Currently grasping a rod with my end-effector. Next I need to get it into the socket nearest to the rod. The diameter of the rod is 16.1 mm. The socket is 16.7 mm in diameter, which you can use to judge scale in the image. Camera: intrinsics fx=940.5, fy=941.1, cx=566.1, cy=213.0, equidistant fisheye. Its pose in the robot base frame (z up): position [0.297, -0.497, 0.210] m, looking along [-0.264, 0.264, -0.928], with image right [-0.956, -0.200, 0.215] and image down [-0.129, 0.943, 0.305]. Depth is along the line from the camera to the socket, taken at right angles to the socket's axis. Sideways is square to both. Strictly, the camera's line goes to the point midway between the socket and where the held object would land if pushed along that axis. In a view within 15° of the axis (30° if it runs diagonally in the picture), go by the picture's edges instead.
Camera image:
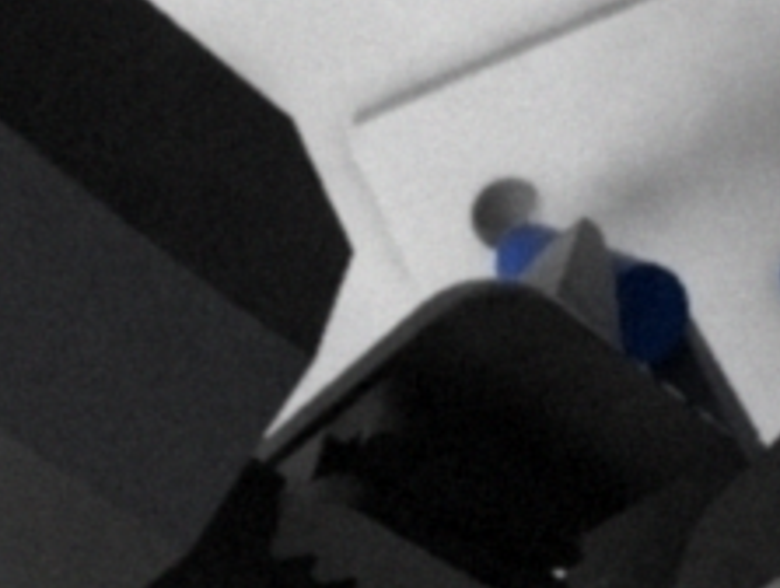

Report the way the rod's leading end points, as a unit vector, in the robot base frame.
[0.13, 0.21, -0.97]
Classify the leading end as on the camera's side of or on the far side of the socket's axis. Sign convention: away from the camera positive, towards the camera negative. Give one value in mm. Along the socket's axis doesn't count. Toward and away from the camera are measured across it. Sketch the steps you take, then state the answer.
Leading end at (532, 263), socket at (510, 215)
Gap along the axis ≈ 18.4 mm
Pushed straight in, it lands at (517, 233)
Its miss has a component of 18.7 px away from the camera
Scale that way ≈ 4.32 px/mm
Offset = 18.7 / 4.32 = 4.3 mm
=> 4.3
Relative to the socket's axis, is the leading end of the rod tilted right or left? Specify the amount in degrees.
13 degrees left
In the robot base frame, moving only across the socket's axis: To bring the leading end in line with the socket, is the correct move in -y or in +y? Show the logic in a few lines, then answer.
Move right ≈ 0.4 mm, along [-0.80, -0.60, 0.00]
Move away from the camera ≈ -4.3 mm, along [-0.60, 0.80, 0.00]
y: 0.4 × -0.6 + -4.3 × 0.8 = -3.7 mm
=> -y
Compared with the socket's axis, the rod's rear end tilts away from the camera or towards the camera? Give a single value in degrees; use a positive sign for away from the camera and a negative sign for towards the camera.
-5
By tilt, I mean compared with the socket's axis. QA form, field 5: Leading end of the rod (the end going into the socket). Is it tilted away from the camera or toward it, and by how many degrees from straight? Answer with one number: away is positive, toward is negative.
5°
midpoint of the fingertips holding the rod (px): (600, 269)
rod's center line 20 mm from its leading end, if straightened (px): (553, 302)
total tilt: 14 degrees
